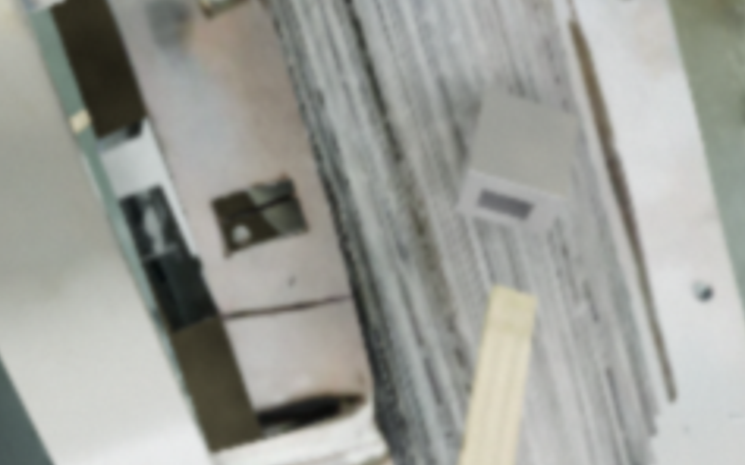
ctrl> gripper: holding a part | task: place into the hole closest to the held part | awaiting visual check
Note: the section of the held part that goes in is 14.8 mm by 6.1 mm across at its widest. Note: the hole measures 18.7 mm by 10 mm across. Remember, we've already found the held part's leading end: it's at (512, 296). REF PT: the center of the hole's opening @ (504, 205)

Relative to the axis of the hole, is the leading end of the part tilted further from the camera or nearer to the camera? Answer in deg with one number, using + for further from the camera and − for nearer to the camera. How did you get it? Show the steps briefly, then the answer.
If it were straight, the part would be seen about 61° from end-on
It's seen about 49° from end-on
Its rear end leans 61 - 49 = 12° nearer to the camera, so its leading end points further from the camera
Final answer: 12
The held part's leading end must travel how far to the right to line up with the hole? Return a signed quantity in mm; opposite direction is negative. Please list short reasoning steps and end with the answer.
Leading end at (512, 296), hole at (504, 205)
Gap along the axis ≈ 35.5 mm
Pushed straight in, it lands at (527, 203)
Its miss has a component of 22.4 px to the right
Scale that way ≈ 2.97 px/mm
Offset = 22.4 / 2.97 = 7.5 mm
Final answer: -7.5
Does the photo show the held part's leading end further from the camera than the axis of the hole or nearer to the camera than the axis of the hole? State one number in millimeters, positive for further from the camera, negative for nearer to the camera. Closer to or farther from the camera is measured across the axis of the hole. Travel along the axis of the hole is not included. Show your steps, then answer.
Leading end at (512, 296), hole at (504, 205)
Gap along the axis ≈ 35.5 mm
Pushed straight in, it lands at (527, 203)
Its miss has a component of 5.7 px nearer to the camera
Scale that way ≈ 1.81 px/mm
Offset = 5.7 / 1.81 = 3.1 mm
Final answer: -3.1
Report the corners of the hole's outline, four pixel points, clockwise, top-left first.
(481, 188), (535, 204), (526, 220), (475, 205)
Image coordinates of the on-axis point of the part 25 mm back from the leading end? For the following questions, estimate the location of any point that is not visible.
(502, 358)
